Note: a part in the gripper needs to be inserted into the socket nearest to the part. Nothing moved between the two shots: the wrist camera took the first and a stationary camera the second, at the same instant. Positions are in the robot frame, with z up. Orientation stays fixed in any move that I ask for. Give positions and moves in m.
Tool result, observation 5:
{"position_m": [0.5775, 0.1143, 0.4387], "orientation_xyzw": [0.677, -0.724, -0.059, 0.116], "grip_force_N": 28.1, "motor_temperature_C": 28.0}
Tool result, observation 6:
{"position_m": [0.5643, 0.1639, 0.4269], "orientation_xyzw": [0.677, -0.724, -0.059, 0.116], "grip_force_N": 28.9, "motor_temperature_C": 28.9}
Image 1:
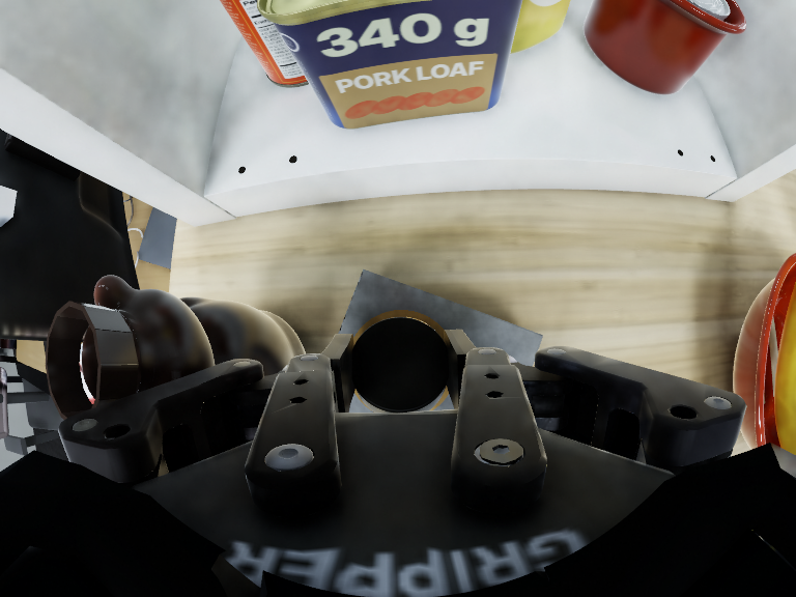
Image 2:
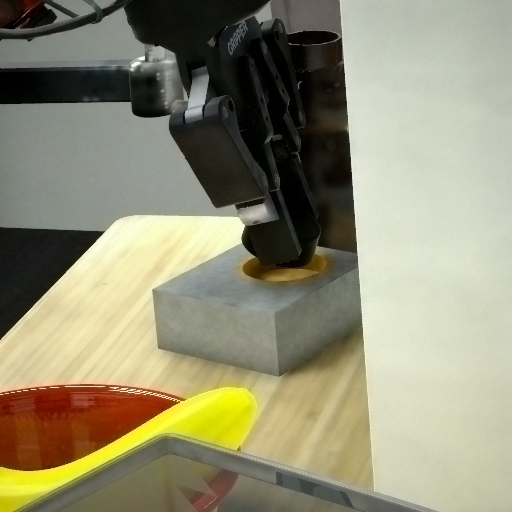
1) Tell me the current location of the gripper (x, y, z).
[0.5643, 0.1639, 0.4269]
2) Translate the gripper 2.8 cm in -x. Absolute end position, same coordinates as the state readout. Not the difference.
[0.5363, 0.1639, 0.4269]
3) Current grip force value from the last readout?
28.9 N
